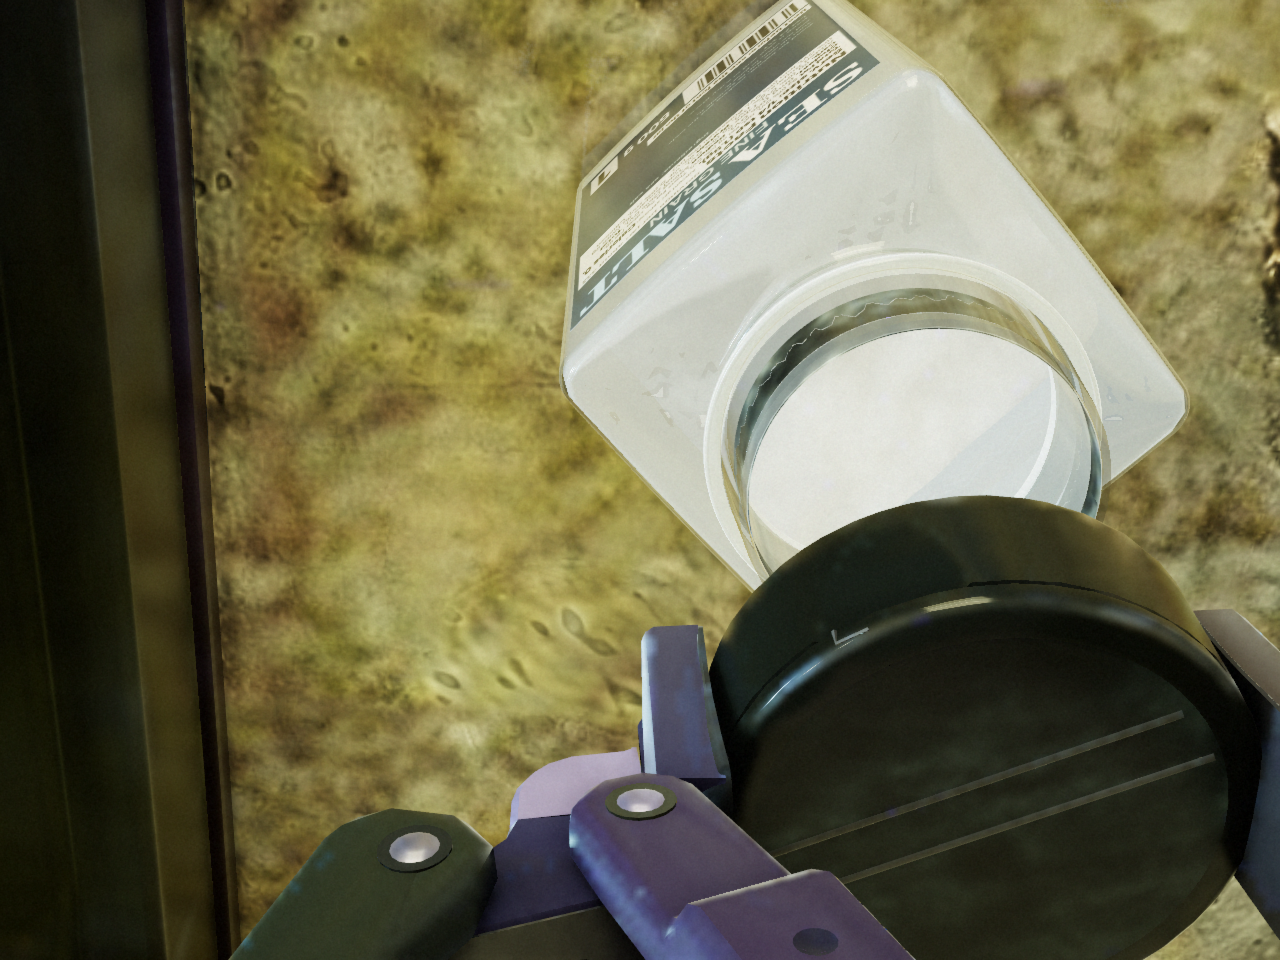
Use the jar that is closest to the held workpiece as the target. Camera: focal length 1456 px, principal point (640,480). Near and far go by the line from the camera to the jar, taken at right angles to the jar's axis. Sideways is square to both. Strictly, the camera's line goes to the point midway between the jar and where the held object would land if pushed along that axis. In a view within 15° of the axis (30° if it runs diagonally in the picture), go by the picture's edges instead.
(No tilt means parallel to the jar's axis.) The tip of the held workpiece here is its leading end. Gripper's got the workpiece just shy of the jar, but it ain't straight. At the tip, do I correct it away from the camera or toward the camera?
Away
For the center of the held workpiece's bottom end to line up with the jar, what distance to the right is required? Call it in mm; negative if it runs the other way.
7
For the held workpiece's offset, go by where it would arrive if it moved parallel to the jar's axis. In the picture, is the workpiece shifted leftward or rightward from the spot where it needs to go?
It's shifted leftward.
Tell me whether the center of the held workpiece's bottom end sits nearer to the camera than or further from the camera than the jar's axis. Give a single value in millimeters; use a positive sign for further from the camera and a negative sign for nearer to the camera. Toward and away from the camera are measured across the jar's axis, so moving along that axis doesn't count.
7
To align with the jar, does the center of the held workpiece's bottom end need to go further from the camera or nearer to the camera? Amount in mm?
7 mm nearer
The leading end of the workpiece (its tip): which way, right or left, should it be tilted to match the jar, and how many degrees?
Left, 3°
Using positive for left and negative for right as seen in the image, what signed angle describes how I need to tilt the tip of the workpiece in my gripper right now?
3°
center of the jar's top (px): (924,496)
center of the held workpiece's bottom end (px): (950,705)
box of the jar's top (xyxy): [738, 318, 1110, 657]
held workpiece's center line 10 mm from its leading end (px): (968,765)
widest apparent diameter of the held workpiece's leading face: 504 px
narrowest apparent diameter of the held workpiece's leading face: 385 px
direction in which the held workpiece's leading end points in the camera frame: [-0.01, -0.50, 0.87]
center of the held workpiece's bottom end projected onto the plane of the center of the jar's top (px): (894,557)
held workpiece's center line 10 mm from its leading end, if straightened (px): (970,758)
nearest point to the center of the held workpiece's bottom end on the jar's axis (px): (988,635)
